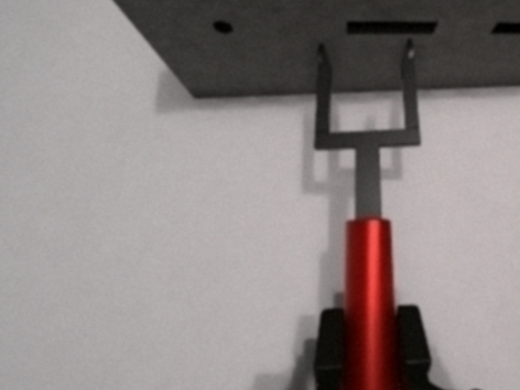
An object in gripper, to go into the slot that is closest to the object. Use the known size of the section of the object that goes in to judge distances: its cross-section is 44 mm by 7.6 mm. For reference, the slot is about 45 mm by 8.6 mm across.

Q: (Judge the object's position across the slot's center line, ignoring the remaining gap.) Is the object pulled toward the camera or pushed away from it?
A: pulled

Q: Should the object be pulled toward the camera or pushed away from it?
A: pushed

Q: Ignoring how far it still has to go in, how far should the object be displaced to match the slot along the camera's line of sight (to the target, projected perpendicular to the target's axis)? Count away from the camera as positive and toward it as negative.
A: +2.2 mm

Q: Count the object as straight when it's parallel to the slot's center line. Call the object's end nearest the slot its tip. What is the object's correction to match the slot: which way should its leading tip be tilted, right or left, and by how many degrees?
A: Left, 6 degrees

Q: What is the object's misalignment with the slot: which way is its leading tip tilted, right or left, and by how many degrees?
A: Right, 6 degrees

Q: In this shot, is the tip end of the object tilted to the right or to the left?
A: It's tilted to the right.

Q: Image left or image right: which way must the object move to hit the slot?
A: Image right

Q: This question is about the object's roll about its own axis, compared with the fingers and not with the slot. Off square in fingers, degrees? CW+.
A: -8°

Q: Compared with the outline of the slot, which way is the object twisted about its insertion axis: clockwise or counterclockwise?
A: It's twisted counterclockwise.

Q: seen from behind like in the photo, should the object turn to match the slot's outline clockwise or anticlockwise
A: clockwise
